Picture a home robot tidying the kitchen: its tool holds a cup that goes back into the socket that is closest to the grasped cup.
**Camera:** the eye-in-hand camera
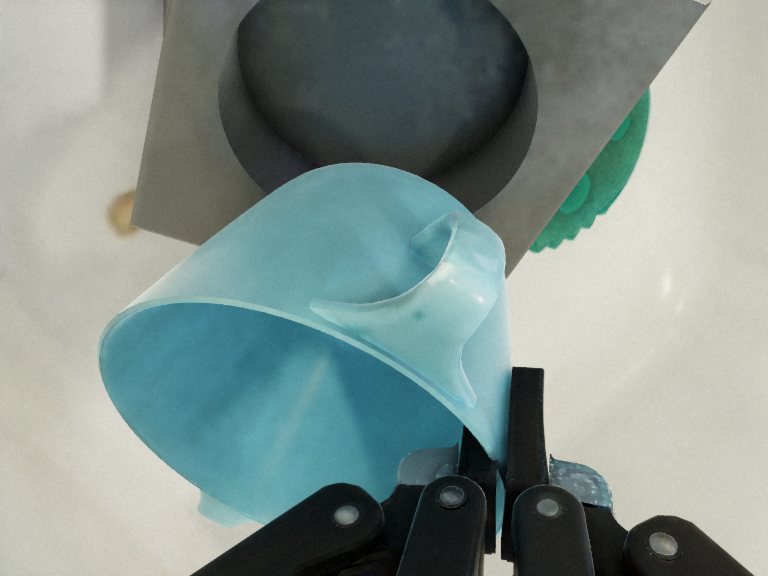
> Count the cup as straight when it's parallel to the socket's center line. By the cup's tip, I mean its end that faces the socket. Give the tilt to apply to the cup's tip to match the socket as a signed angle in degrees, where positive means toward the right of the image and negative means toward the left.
-16°
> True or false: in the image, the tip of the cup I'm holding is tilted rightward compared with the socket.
True
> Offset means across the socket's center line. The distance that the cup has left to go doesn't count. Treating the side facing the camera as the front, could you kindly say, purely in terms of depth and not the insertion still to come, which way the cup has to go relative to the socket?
Toward the front
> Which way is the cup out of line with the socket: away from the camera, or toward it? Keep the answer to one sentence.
It is out of line away from the camera.
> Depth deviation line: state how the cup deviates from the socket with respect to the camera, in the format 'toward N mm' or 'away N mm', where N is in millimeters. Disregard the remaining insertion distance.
away 34.8 mm
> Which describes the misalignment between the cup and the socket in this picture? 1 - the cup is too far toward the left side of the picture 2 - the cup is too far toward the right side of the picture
2
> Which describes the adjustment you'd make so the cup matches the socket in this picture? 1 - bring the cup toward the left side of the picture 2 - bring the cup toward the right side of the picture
1
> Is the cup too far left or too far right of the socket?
right
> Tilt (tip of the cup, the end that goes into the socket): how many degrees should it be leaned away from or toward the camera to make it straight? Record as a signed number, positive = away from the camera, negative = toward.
2°
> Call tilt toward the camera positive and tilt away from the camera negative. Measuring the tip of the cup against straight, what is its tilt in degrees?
+2°
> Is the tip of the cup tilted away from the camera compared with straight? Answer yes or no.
no
